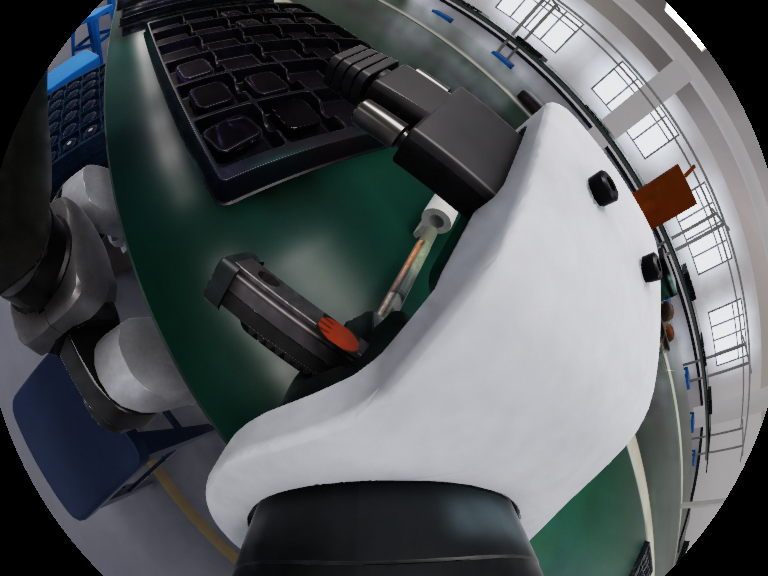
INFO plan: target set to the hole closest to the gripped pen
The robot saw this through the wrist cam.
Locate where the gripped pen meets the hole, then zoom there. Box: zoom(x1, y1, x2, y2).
zoom(390, 170, 490, 270)
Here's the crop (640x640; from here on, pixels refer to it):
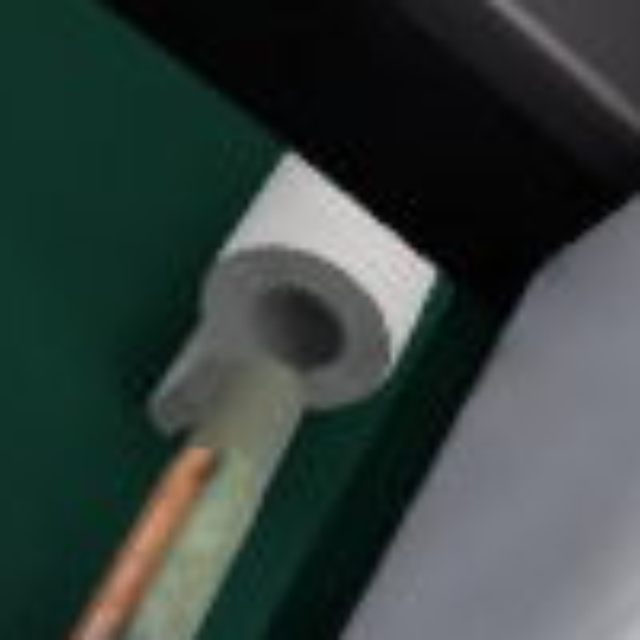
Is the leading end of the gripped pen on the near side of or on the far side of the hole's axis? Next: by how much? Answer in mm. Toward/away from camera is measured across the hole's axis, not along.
Near side, 7.2 mm
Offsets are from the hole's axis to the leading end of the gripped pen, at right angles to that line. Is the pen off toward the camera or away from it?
toward
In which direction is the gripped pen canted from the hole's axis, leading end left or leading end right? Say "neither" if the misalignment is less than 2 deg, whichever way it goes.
neither
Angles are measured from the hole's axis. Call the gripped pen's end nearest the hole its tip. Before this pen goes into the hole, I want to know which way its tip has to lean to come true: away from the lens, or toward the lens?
Toward the lens
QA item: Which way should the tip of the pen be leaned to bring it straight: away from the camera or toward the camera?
The tip should be leaned 3° toward the camera.
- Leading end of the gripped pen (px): [266, 386]
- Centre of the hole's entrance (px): [295, 328]
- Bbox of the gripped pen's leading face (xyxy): [226, 351, 307, 420]
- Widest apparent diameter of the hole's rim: 103 px
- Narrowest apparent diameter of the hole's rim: 74 px
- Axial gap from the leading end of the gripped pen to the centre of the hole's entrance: 18.4 mm
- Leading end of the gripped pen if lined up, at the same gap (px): [241, 422]
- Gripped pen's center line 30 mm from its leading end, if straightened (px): [163, 566]
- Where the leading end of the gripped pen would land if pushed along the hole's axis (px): [319, 292]
